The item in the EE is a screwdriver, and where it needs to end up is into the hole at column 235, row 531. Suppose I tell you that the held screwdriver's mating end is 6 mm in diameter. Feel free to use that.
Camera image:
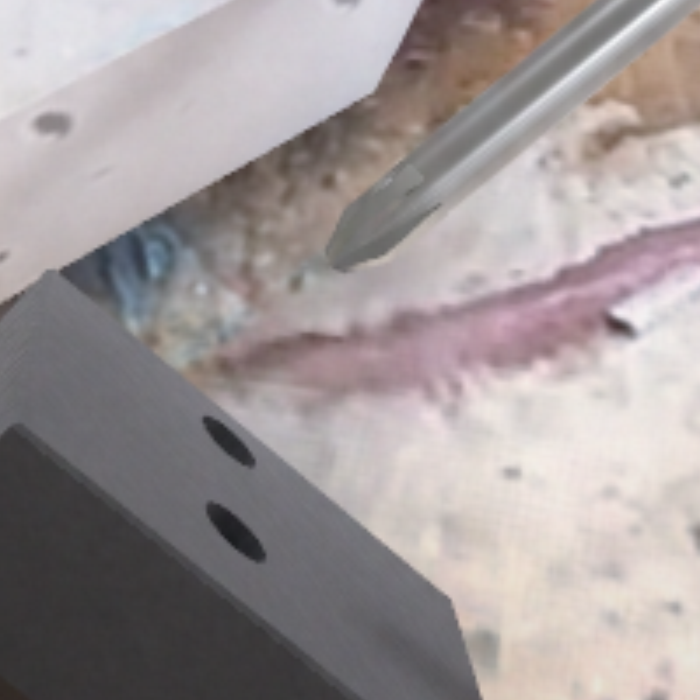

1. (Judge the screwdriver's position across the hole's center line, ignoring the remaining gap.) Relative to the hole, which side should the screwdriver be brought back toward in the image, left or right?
Right
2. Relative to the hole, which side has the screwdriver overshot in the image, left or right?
Left
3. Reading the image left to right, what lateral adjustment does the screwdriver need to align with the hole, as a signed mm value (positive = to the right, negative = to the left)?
+9.0 mm
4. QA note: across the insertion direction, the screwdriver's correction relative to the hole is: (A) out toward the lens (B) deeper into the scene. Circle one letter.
A
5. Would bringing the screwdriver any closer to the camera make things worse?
No
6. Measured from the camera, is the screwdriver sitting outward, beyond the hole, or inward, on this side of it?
Outward
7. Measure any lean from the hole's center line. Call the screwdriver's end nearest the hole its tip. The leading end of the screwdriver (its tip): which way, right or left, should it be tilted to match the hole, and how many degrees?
Right, 7°
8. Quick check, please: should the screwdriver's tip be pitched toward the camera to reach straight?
No
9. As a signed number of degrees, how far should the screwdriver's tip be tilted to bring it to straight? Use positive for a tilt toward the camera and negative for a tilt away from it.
-13°
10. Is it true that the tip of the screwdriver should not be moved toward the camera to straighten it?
Yes
